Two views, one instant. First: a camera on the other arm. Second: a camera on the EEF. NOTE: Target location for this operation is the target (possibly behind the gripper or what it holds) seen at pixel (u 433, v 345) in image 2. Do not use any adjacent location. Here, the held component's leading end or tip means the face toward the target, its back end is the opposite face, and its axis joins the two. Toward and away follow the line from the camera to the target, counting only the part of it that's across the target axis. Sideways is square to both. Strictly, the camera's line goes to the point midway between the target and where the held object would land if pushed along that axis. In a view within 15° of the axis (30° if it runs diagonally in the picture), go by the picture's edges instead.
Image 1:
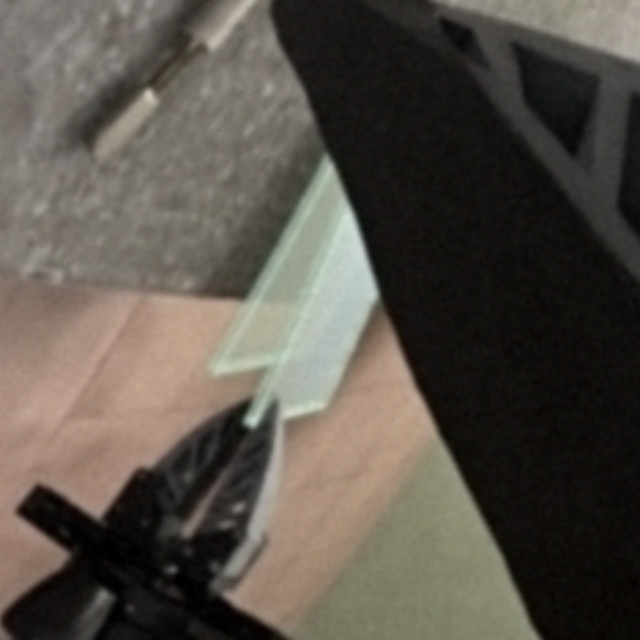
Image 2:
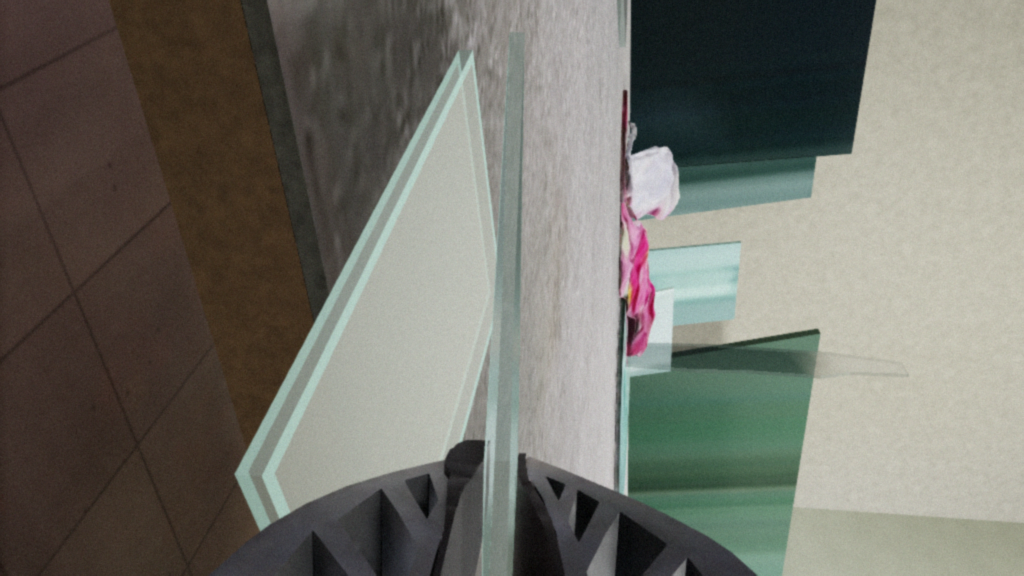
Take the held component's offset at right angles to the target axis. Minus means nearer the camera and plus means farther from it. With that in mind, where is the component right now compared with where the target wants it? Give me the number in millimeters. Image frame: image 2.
-12 mm
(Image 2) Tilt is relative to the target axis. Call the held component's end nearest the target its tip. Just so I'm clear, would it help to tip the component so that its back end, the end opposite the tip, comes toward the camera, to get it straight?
Yes
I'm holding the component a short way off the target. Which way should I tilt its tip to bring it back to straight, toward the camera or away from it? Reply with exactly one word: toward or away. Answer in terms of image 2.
away
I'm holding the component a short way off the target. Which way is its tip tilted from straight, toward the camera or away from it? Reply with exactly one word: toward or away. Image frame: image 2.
toward
